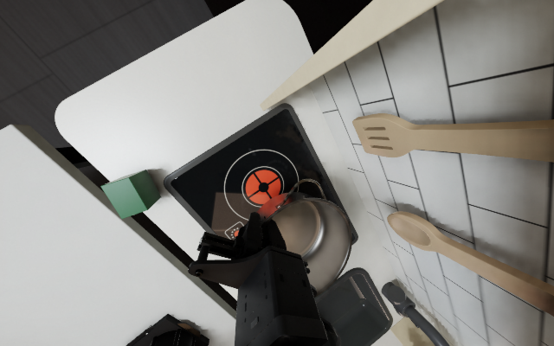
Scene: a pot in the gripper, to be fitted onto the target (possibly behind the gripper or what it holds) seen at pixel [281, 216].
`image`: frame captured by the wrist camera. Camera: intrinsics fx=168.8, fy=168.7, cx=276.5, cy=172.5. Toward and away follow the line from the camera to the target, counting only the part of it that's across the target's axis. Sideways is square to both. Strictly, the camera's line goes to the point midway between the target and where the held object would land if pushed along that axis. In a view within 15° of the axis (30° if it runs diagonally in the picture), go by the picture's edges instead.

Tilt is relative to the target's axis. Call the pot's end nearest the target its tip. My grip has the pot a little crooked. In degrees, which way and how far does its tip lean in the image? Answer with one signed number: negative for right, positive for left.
4.4°
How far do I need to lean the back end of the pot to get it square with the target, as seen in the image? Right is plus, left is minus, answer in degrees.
-4.4°
